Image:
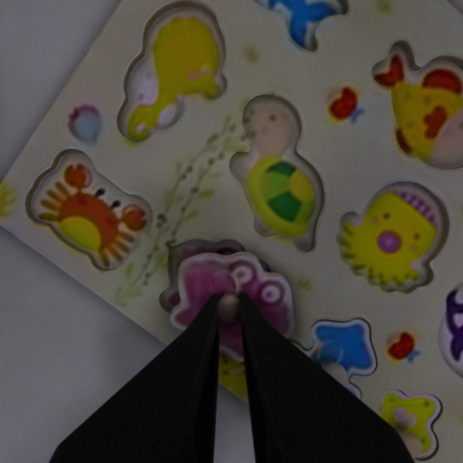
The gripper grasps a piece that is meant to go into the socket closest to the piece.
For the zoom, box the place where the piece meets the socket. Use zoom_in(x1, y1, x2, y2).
zoom_in(100, 180, 370, 450)
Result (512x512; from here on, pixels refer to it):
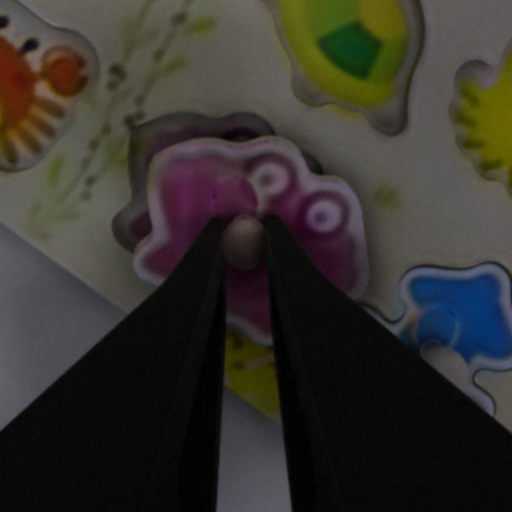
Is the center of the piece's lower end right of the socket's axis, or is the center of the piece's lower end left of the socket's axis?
Right
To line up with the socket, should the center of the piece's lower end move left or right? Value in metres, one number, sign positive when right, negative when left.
-0.0071
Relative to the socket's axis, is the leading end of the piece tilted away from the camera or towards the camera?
Towards
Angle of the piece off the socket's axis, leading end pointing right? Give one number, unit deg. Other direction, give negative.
-1
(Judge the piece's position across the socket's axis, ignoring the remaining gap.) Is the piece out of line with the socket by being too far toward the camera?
No
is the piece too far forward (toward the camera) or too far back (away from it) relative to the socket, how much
too far back, 4.3 mm
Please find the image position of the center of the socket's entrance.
(226, 207)
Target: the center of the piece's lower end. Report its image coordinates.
(252, 232)
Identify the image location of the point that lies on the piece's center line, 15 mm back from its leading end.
(255, 264)
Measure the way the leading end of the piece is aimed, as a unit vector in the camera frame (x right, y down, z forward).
[-0.04, -0.19, 0.98]
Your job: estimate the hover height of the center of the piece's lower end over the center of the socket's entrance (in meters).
0.0074 m
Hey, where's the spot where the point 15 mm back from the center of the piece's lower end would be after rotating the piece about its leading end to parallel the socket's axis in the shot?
(254, 258)
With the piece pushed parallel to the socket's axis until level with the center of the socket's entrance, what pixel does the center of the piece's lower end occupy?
(251, 222)
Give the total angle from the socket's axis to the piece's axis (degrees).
5°
